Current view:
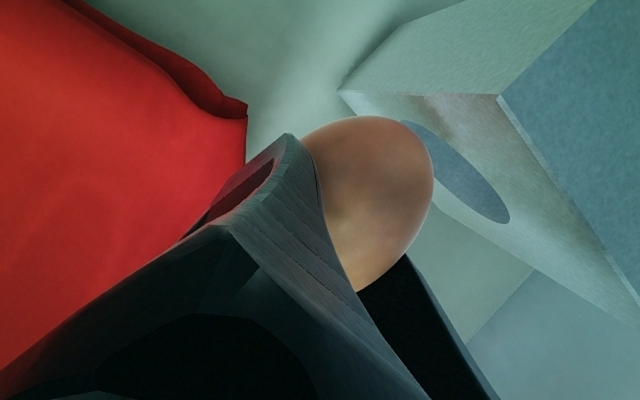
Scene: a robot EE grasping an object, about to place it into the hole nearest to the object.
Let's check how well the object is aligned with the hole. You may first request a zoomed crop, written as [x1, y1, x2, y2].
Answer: [200, 0, 550, 350]
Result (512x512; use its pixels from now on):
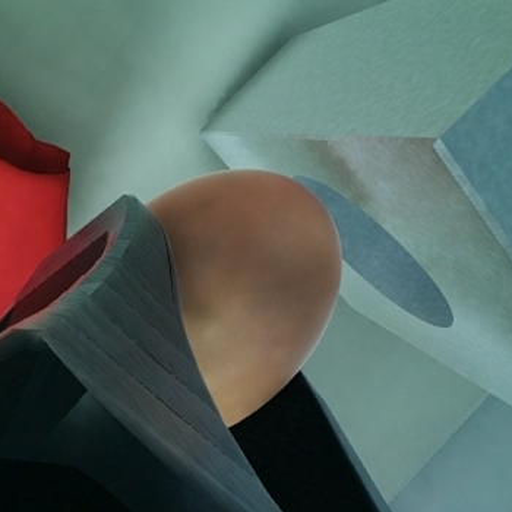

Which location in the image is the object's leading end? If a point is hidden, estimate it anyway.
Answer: (315, 198)

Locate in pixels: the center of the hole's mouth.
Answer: (366, 252)

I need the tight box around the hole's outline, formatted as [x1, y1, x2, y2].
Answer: [290, 175, 453, 327]

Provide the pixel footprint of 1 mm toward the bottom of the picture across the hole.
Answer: 4.7

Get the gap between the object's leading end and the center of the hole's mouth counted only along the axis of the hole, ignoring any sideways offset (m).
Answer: 0.0044 m

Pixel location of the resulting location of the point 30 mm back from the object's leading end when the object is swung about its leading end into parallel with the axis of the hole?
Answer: (195, 315)

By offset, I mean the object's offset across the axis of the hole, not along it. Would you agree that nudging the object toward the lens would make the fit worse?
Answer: Yes

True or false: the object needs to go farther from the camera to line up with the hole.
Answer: True

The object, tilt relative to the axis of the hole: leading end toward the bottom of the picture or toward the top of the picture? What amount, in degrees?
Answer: Down, 1°
